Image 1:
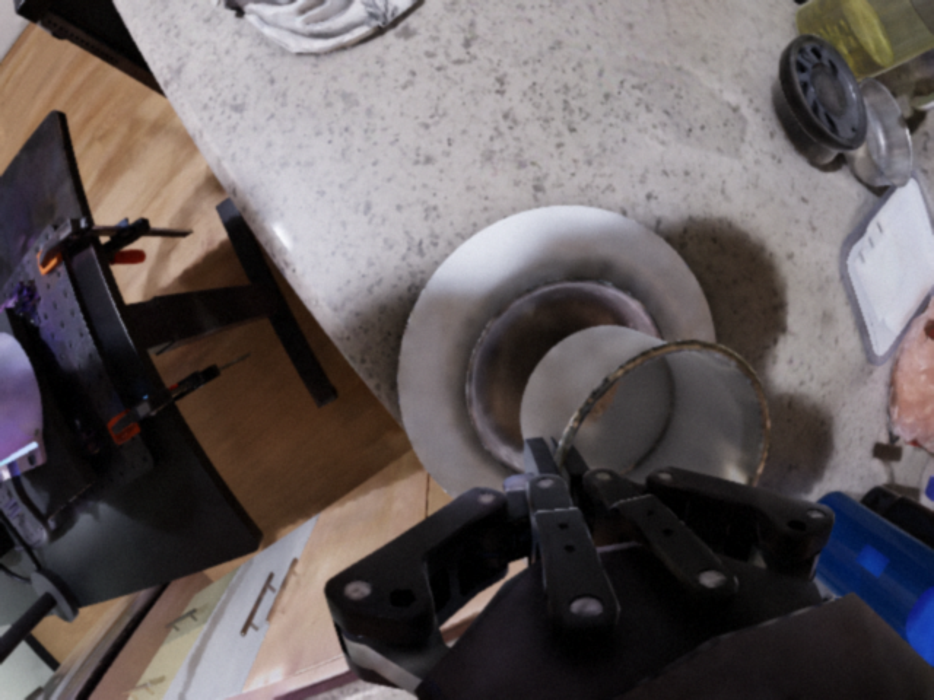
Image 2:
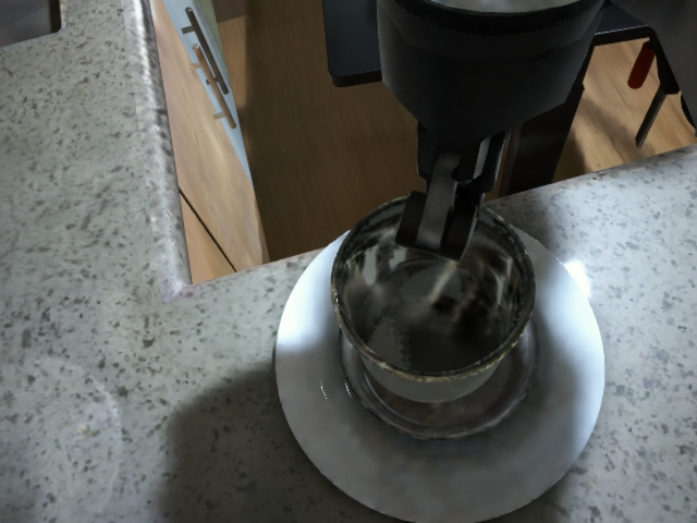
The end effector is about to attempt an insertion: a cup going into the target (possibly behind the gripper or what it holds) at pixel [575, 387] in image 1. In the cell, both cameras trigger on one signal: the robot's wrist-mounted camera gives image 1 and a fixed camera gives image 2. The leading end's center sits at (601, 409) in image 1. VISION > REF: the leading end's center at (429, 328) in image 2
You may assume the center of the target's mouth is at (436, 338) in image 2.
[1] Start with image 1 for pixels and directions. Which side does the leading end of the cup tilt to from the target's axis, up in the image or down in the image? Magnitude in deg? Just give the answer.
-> 0°

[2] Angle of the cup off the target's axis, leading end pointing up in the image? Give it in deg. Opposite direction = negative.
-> 0

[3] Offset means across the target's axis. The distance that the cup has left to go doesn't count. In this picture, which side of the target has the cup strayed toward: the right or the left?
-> It has strayed toward the right.

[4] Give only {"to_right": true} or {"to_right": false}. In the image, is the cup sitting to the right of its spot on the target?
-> {"to_right": true}

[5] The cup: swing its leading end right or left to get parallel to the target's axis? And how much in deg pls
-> 1° right

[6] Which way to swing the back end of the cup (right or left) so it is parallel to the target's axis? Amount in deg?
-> 1° left

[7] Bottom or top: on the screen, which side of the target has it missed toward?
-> bottom

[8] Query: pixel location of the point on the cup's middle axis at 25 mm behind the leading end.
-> (620, 424)

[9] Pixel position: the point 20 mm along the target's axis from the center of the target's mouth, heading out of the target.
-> (586, 396)

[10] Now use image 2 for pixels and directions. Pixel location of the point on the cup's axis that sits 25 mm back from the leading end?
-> (429, 315)

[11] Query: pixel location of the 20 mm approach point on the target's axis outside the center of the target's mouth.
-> (437, 328)

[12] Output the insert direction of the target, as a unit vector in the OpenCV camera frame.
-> [0.11, 0.42, 0.90]

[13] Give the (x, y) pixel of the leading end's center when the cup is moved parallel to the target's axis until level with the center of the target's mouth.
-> (429, 343)

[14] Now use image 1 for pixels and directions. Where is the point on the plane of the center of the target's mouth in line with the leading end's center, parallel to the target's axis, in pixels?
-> (583, 392)
